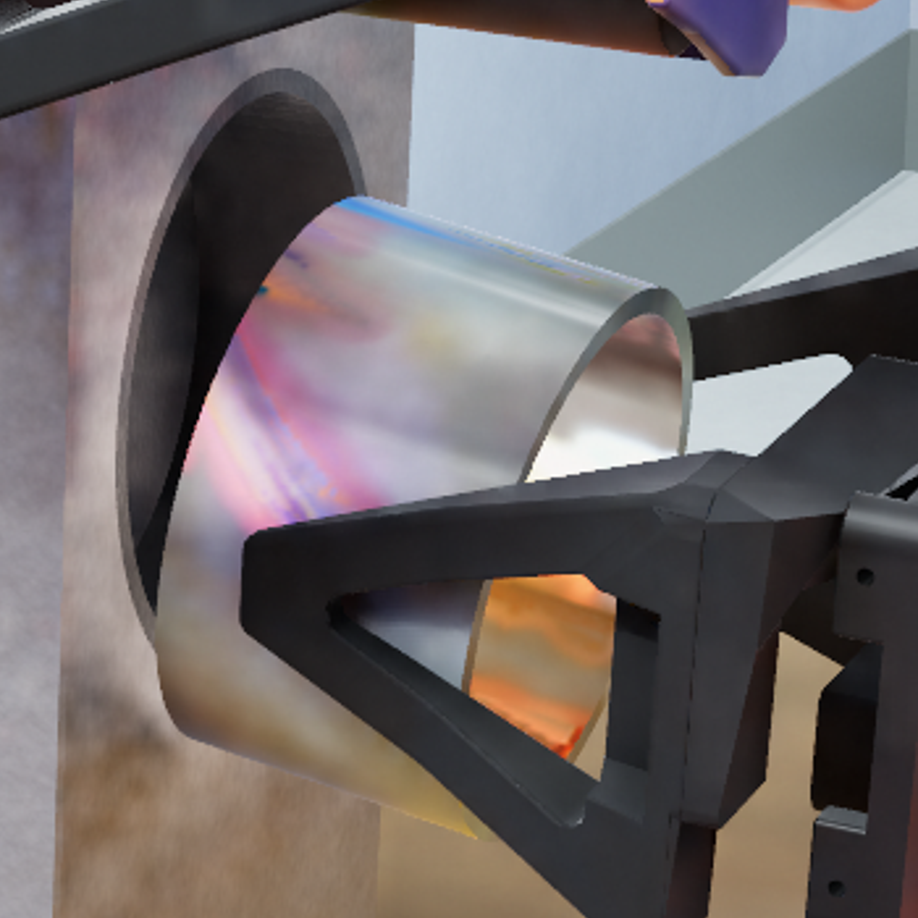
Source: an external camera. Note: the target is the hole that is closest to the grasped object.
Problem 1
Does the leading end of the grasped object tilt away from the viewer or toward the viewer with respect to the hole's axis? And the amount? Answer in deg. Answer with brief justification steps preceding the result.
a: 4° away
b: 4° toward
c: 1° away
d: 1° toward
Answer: If it were straight, the grasped object would be seen about 67° from end-on
It's seen about 71° from end-on
Its rear end leans 71 - 67 = 4° away from the viewer, so its leading end points toward the viewer
Answer: b

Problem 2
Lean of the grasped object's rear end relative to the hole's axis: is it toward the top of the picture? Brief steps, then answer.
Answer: Leading end at [286, 470]
10 mm back along its center line: [347, 490]
If it were straight, that would be at [348, 479]
The difference has a component of 10.6 px toward the bottom of the picture
At about 6.81 px/mm, that's 10.6 / 6.81 = 1.6 mm
Its rear end leans asin(1.6 / 10) = 9° that way, so its leading end points toward the top of the picture
Answer: no

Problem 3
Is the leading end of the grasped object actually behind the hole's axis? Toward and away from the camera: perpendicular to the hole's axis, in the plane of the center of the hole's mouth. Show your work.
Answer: Leading end at [286, 470], hole at [250, 377]
Gap along the axis ≈ 7.2 mm
Pushed straight in, it lands at [242, 463]
Its miss has a component of 4.0 px away from the viewer
Scale that way ≈ 2.66 px/mm
Offset = 4.0 / 2.66 = 1.5 mm
Answer: yes

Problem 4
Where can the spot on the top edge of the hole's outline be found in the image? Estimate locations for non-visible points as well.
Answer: [293, 93]

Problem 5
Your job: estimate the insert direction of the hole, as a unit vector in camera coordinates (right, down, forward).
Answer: [-0.91, -0.14, 0.38]
